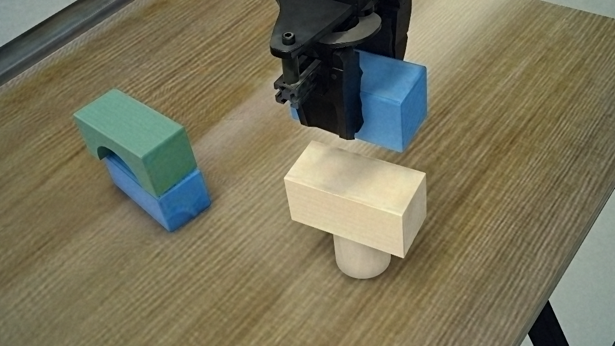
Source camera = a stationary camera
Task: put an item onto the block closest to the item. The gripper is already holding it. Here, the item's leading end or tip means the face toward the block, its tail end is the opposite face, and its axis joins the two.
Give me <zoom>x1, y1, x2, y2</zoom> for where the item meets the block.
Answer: <zoom>260, 0, 510, 250</zoom>
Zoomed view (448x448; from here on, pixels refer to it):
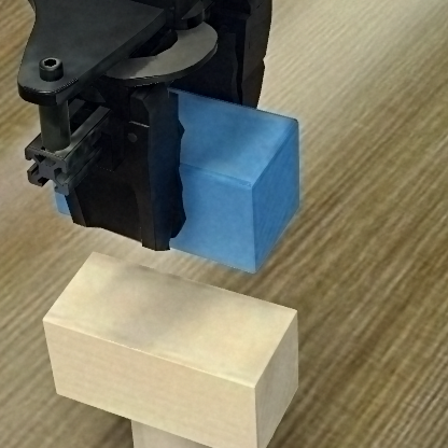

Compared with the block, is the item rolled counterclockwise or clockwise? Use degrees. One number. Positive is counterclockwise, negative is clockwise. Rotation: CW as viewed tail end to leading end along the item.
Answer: -3

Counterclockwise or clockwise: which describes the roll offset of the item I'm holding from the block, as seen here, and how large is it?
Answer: Clockwise, 3°.

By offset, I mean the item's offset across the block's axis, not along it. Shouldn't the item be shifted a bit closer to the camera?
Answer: Yes

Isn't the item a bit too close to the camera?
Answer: No

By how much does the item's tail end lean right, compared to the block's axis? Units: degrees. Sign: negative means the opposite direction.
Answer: -1

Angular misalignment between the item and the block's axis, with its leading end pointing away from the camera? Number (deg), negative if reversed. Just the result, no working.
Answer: 1

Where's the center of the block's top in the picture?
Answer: (168,314)

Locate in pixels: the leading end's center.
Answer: (177,210)

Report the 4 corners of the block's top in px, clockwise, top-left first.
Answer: (92,249), (301,310), (254,387), (37,318)

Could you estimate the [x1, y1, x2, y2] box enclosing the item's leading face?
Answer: [53, 152, 304, 277]

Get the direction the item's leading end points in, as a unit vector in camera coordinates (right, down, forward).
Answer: [0.11, 0.71, 0.69]

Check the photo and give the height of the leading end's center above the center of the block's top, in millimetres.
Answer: 16

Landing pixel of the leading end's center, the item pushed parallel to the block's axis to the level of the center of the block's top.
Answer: (179,256)
